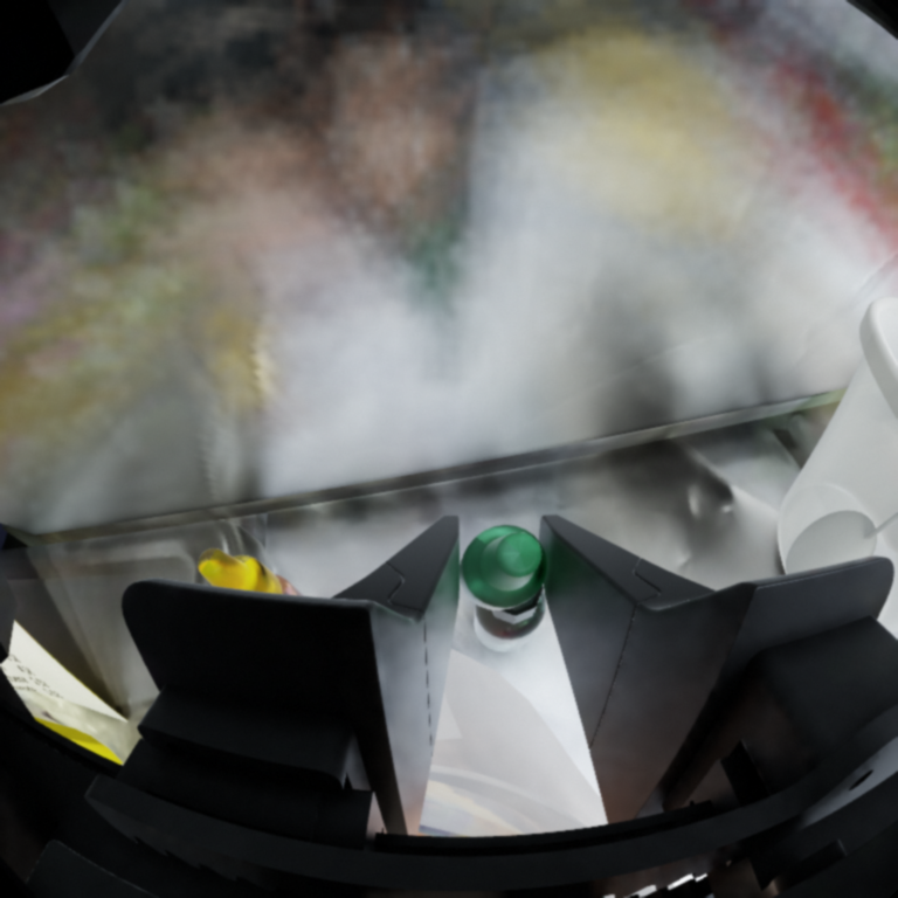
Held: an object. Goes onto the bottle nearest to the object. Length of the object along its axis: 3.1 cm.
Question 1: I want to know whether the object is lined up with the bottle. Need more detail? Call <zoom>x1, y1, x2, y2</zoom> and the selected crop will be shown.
<zoom>430, 460, 640, 670</zoom>
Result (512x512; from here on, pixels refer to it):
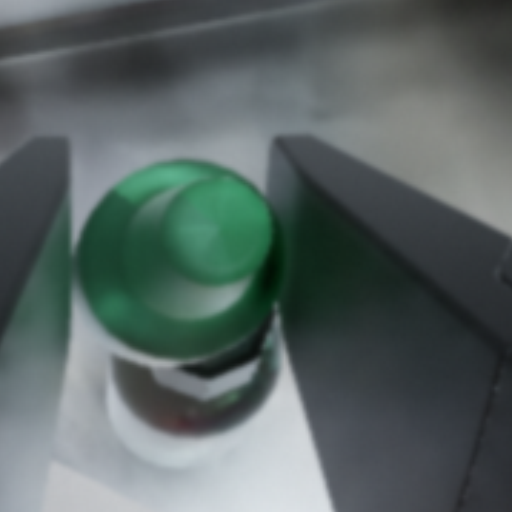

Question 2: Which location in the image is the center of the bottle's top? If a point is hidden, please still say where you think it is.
(206, 313)

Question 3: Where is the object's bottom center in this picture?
(166, 273)

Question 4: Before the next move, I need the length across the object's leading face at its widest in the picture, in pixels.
192 px

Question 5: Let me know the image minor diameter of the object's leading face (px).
184 px

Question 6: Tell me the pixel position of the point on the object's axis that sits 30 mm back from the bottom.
(199, 225)

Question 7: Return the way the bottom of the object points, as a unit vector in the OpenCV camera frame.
[0.02, 0.40, 0.92]

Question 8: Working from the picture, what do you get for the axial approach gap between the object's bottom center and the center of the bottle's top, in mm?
11.4 mm

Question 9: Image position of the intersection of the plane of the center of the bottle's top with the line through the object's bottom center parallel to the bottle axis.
(166, 304)

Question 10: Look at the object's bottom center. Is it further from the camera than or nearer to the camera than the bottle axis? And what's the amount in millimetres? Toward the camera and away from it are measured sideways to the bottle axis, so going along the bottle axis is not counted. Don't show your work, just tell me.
further, 0.7 mm

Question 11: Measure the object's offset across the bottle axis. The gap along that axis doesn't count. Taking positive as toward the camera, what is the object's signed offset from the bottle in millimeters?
-0.7 mm

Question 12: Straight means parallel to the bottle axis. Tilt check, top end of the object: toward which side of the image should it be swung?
Left

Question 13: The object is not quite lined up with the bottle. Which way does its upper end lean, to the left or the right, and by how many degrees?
To the right, 6°

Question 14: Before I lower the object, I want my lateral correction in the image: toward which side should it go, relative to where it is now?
The right.

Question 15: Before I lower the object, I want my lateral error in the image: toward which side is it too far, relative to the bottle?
The left.

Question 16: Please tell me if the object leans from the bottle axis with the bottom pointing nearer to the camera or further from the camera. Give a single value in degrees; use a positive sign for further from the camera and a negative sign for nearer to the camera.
+11

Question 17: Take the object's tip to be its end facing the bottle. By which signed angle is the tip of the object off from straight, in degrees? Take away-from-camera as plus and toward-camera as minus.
+11°

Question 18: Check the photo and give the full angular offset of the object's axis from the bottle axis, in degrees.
13 deg
